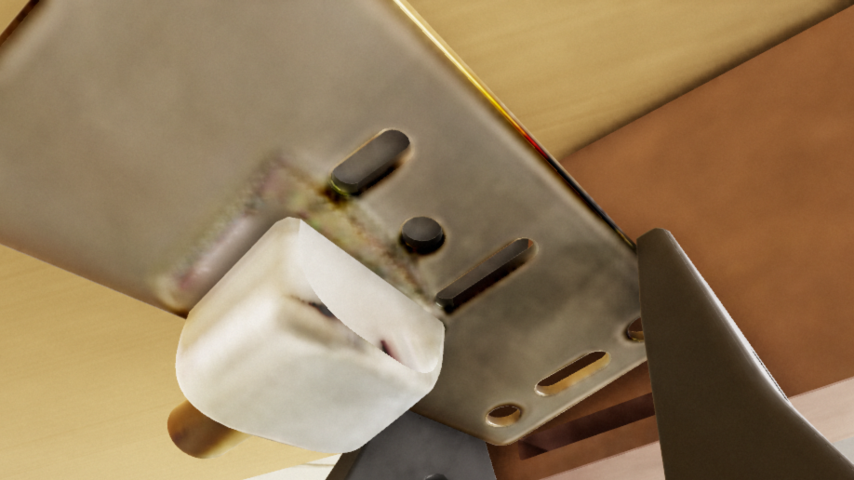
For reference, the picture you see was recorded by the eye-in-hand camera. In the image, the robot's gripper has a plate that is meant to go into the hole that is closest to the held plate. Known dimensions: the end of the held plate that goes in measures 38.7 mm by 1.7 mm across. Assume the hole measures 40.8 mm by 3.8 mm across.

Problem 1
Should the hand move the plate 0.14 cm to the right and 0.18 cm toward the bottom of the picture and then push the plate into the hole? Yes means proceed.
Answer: No. Swing the plate's back end 8 degrees to the right and 6 degrees toward the bottom of the picture, pivoting on its leading end. Twist it 8 degrees clockwise, as seen from its back end. Then make that move, and push it straight in.
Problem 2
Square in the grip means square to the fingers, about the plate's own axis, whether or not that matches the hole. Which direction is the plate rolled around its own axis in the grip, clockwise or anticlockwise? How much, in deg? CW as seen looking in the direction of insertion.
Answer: 6 degrees anticlockwise
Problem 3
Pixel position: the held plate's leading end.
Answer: (595, 390)
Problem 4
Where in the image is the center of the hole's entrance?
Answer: (624, 413)
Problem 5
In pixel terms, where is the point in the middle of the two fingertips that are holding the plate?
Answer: (541, 328)
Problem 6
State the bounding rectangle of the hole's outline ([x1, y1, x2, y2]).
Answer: [517, 359, 750, 461]
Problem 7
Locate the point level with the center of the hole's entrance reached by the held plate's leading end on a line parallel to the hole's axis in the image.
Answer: (615, 403)
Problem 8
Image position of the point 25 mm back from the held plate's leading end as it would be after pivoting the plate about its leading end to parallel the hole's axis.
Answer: (503, 329)
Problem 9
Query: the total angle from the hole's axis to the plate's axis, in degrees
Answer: 10
